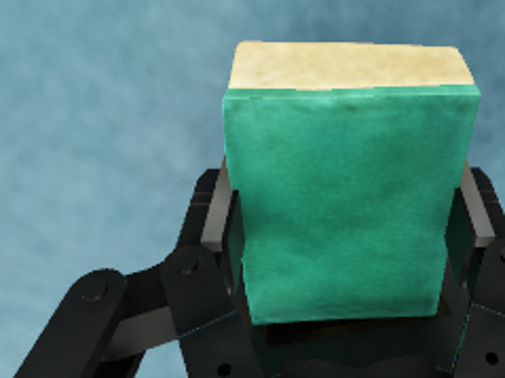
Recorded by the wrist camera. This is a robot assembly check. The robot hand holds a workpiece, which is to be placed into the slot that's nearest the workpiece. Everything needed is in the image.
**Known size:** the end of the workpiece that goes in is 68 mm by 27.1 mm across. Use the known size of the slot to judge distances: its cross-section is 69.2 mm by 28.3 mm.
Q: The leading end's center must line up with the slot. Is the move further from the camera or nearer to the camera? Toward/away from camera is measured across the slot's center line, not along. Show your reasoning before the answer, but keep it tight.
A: Leading end at (343, 290), slot at (355, 301)
Gap along the axis ≈ 3.1 mm
Pushed straight in, it lands at (343, 296)
Its miss has a component of 4.8 px further from the camera
Scale that way ≈ 1.92 px/mm
Offset = 4.8 / 1.92 = 2.5 mm
Final answer: Nearer

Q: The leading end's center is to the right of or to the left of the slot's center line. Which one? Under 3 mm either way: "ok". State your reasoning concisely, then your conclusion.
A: Leading end at (343, 290), slot at (355, 301)
Gap along the axis ≈ 3.1 mm
Pushed straight in, it lands at (343, 296)
Its miss has a component of 12.3 px to the left
Scale that way ≈ 2.58 px/mm
Offset = 12.3 / 2.58 = 4.8 mm
Final answer: Left

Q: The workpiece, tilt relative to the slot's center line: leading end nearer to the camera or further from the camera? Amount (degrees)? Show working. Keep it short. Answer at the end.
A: If it were straight, the workpiece would be seen about 47° from end-on
It's seen about 34° from end-on
Its tail end leans 47 - 34 = 13° nearer to the camera, so its leading end points further from the camera
Final answer: 13° further

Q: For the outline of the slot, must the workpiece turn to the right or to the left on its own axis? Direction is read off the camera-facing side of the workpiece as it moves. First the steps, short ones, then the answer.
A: Across its leading end, its midline runs from (254, 294) to (428, 286)
Matched to the slot, that would run from (254, 306) to (425, 275)
So it's rolled about 9° to the left
Final answer: Right

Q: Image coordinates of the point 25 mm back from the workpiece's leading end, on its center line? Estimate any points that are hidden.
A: (344, 248)

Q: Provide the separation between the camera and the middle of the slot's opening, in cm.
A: 19.9 cm
